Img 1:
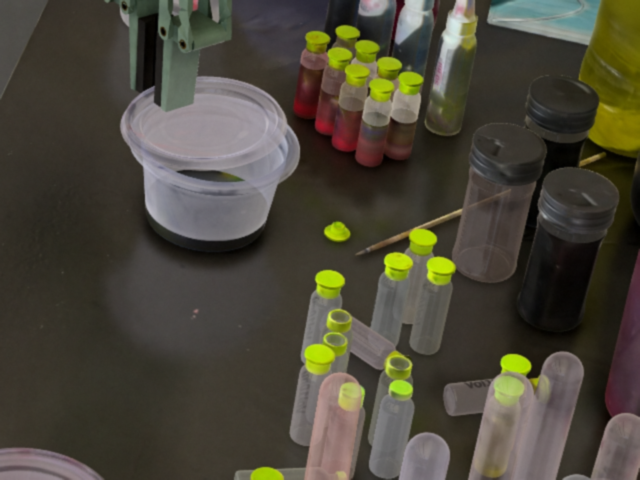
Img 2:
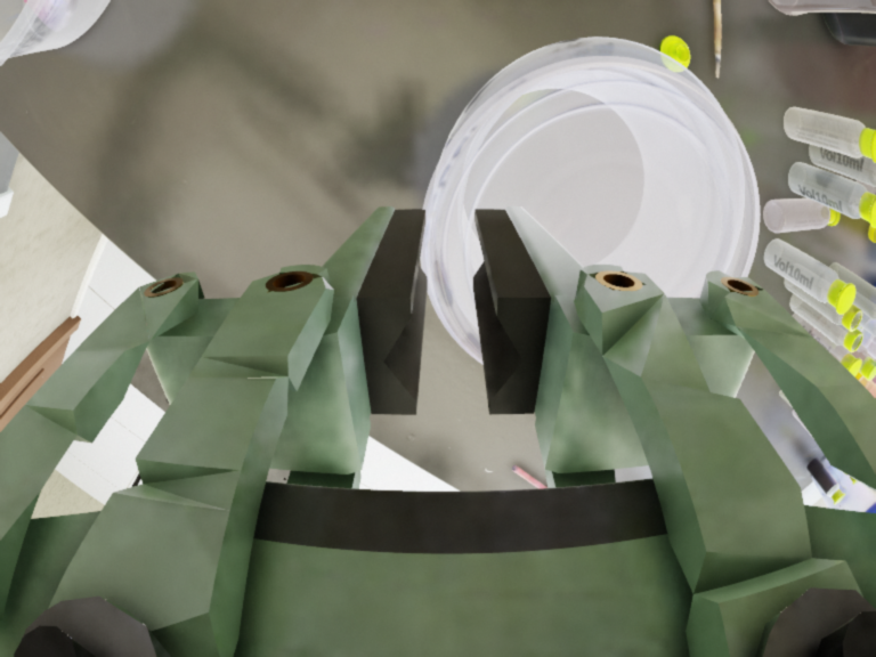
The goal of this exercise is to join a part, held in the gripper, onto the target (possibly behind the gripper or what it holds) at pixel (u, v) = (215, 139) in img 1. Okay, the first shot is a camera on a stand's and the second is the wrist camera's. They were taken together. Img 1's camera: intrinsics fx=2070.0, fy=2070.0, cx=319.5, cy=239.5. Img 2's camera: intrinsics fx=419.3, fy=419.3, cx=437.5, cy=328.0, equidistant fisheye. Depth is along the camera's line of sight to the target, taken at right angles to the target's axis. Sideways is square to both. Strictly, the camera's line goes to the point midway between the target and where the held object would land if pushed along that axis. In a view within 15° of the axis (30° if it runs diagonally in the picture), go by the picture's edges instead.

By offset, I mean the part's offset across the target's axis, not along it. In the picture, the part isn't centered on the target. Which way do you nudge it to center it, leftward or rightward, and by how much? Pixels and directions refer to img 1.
Rightward, 8 mm
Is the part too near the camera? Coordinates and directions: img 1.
No
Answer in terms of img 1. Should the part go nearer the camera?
Yes
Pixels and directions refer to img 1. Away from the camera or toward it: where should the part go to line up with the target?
Toward it
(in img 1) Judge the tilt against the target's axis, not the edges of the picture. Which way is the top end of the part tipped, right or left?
It's tipped left.
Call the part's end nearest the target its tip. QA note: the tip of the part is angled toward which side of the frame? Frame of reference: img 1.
Right
